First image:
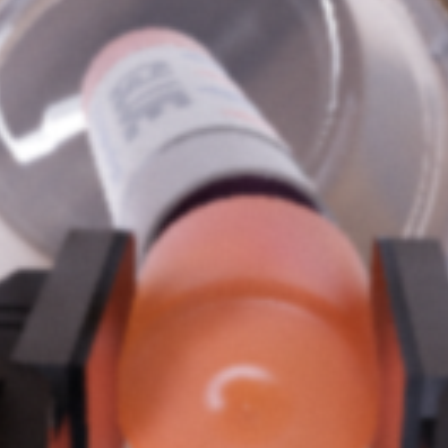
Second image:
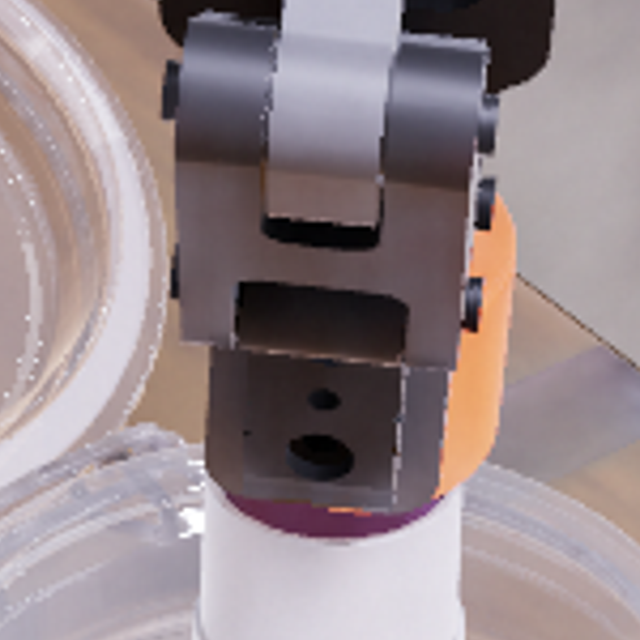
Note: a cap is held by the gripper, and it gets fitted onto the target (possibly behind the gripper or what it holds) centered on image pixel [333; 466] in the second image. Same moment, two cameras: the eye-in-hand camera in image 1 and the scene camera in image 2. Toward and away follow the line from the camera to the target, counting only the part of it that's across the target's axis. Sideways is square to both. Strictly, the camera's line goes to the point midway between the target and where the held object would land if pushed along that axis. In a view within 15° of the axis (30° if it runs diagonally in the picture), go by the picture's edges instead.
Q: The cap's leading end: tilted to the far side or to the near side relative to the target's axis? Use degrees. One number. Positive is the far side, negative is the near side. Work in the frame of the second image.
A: 11.8

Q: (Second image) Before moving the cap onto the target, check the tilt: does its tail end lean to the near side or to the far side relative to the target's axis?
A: Near side

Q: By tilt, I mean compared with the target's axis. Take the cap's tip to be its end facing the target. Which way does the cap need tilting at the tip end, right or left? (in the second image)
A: Right

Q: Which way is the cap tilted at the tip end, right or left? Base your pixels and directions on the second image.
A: Left

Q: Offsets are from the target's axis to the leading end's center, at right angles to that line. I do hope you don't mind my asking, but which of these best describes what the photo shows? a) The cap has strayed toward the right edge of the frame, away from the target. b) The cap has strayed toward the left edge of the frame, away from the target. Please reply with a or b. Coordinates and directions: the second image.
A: a

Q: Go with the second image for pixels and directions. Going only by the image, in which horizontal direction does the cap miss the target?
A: Rightward
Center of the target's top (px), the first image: (243,267)
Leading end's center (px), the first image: (253,305)
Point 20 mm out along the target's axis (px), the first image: (276,327)
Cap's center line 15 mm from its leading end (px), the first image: (250,362)
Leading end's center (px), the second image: (356,407)
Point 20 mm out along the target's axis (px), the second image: (338,297)
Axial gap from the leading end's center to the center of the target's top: 7.4 mm
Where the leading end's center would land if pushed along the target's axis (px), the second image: (354,468)
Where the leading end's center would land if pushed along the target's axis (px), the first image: (242,284)
